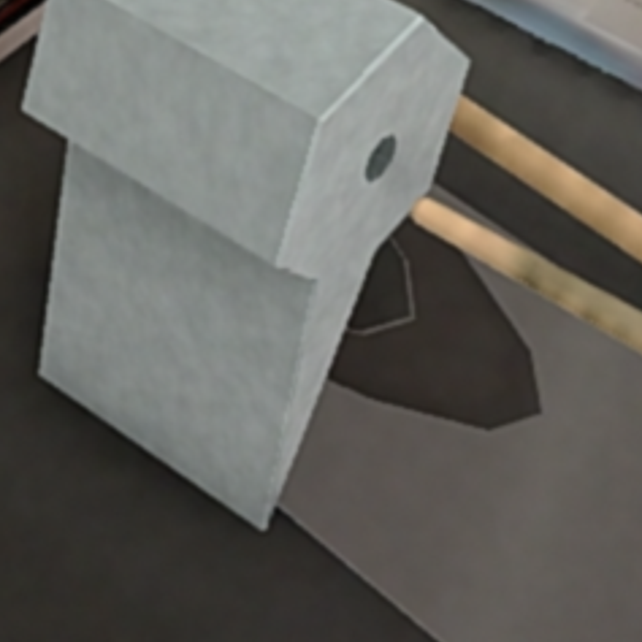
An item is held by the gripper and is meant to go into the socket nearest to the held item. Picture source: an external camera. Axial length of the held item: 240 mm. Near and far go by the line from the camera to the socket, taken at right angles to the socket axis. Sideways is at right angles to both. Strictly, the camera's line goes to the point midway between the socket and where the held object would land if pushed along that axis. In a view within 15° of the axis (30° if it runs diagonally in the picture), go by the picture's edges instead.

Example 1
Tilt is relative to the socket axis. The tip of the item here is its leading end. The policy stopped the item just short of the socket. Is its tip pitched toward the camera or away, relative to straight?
Its tip is pitched toward the camera.
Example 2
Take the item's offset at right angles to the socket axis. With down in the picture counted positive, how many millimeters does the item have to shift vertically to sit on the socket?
-2.8 mm
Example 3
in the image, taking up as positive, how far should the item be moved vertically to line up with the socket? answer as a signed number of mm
+2.8 mm
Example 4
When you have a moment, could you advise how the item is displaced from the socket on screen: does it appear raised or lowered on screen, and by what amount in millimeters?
Lowered, 2.8 mm
